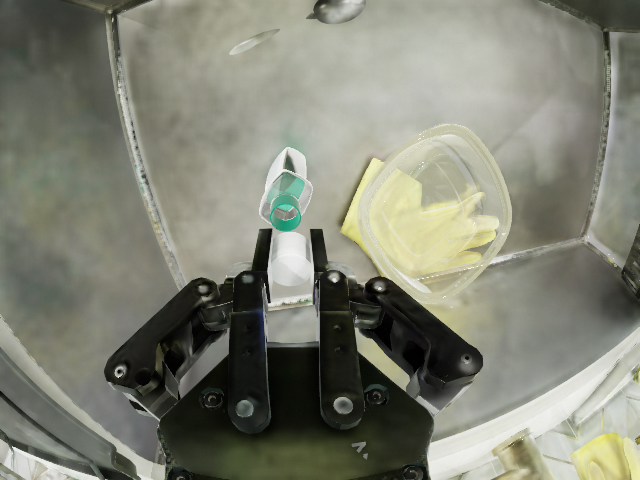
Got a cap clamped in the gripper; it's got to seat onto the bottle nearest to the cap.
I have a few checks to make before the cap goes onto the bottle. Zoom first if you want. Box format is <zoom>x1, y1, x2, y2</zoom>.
<zoom>240, 190, 340, 290</zoom>
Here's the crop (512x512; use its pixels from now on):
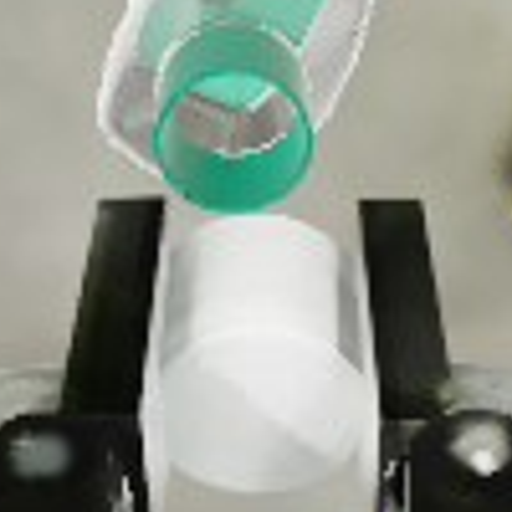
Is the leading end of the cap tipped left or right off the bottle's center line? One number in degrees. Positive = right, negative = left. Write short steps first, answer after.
Leading end at [255, 299]
10 mm back along its center line: [257, 359]
If it were straight, that would be at [257, 348]
The difference has a component of 0.6 px left
At about 9.69 px/mm, that's 0.6 / 9.69 = 0.1 mm
Its tail end leans asin(0.1 / 10) = 1° that way, so its leading end points right
So: 1
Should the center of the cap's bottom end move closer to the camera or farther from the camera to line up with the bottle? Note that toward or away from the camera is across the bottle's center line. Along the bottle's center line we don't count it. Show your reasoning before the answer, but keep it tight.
Leading end at [255, 299], bottle at [233, 142]
Gap along the axis ≈ 31.1 mm
Pushed straight on, it lands at [251, 176]
Its miss has a component of 34.2 px farther from the camera
Scale that way ≈ 7.17 px/mm
Offset = 34.2 / 7.17 = 4.8 mm
So: closer
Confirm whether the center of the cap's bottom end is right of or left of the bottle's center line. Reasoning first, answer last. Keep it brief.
Leading end at [255, 299], bottle at [233, 142]
Gap along the axis ≈ 31.1 mm
Pushed straight on, it lands at [251, 176]
Its miss has a component of 17.5 px right
Scale that way ≈ 7.89 px/mm
Offset = 17.5 / 7.89 = 2.2 mm
So: right
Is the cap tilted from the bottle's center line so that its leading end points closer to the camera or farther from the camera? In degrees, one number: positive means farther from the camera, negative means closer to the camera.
-8
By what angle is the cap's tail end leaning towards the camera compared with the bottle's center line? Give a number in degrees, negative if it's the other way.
-8
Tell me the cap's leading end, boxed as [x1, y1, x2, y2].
[150, 213, 360, 377]
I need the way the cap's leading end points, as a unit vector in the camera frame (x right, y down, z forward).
[-0.10, -0.60, 0.79]
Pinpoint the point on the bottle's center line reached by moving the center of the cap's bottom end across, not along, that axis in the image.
[234, 261]
